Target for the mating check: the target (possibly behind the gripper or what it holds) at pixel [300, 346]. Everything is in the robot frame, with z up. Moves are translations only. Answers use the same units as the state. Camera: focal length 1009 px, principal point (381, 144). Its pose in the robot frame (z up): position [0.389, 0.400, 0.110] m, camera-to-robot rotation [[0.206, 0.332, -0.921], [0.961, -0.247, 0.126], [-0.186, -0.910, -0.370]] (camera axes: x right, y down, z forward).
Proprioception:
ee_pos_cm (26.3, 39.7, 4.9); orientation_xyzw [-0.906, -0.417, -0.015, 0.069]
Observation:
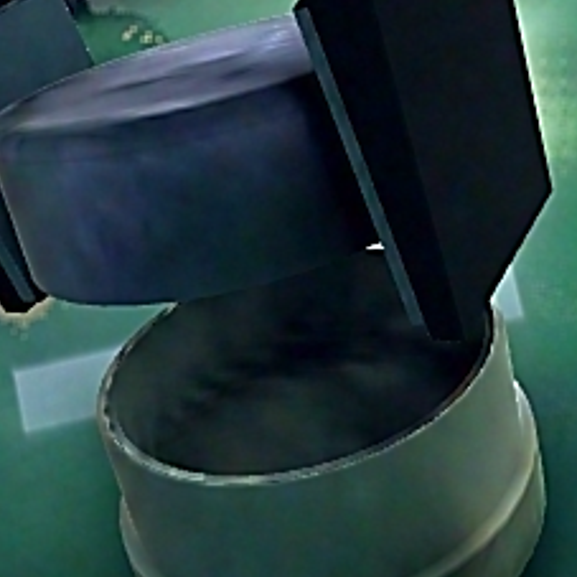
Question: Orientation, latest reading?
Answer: [-0.906, -0.417, -0.015, 0.069]
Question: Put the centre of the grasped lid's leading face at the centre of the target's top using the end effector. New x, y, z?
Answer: (26.7, 39.7, 2.7)
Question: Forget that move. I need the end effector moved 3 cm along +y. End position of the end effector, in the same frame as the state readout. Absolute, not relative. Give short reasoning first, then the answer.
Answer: Now at (26.3, 39.7, 4.9)
Move by (0.0, 3.0, 0.0)
x: 26.3 + 0.0 = 26.3
y: 39.7 + 3.0 = 42.7
z: 4.9 + 0.0 = 4.9
Answer: (26.3, 42.7, 4.9)
